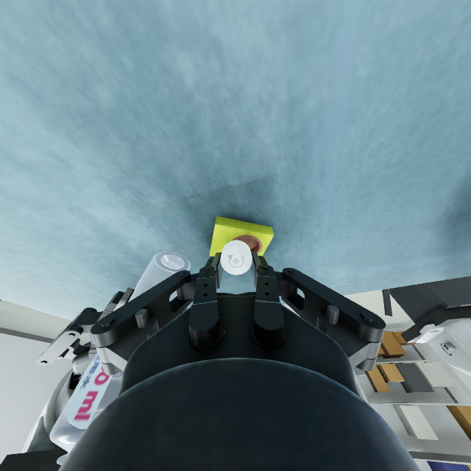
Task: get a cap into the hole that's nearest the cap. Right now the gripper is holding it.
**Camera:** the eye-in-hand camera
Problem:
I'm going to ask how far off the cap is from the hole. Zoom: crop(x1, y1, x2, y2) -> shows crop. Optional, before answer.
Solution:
crop(180, 200, 280, 300)
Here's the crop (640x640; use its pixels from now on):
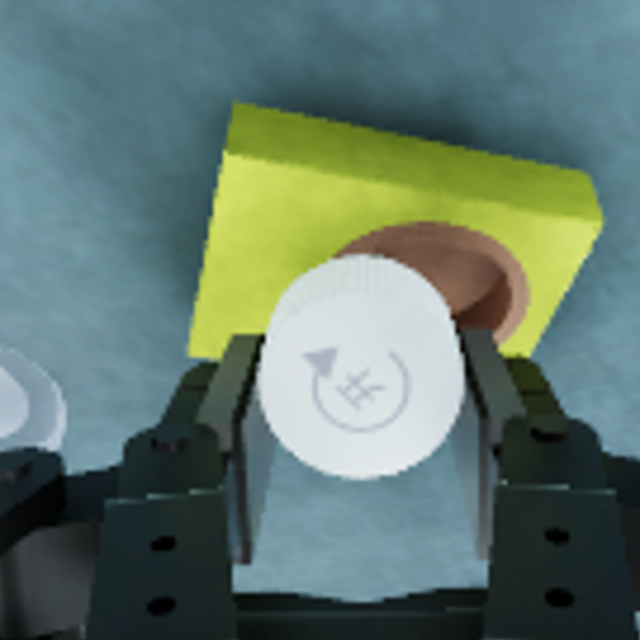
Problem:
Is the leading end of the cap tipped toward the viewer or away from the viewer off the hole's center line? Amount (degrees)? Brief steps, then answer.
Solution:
If it were straight, the cap would be seen about 48° from end-on
It's seen about 20° from end-on
Its back end leans 48 - 20 = 28° toward the viewer, so its leading end points away from the viewer
Final answer: away, 28°
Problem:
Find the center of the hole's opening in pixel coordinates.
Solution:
(421, 302)
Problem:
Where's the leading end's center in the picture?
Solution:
(361, 344)
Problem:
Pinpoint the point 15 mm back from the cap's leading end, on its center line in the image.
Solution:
(361, 378)
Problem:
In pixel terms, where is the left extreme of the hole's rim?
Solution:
(330, 305)
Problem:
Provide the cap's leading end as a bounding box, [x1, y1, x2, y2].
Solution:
[268, 254, 454, 429]
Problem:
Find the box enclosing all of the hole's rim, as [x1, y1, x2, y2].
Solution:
[331, 235, 512, 361]
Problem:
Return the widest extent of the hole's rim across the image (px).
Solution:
181 px
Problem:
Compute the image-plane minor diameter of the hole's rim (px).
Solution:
125 px
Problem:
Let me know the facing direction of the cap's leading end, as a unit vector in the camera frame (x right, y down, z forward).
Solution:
[0.01, -0.22, 0.97]
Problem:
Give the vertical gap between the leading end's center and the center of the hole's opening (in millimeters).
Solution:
11.6 mm
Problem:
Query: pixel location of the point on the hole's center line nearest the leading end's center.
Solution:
(424, 351)
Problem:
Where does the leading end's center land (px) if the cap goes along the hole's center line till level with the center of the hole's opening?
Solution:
(361, 296)
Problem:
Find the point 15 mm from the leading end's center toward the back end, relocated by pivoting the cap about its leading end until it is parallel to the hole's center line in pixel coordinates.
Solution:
(361, 415)
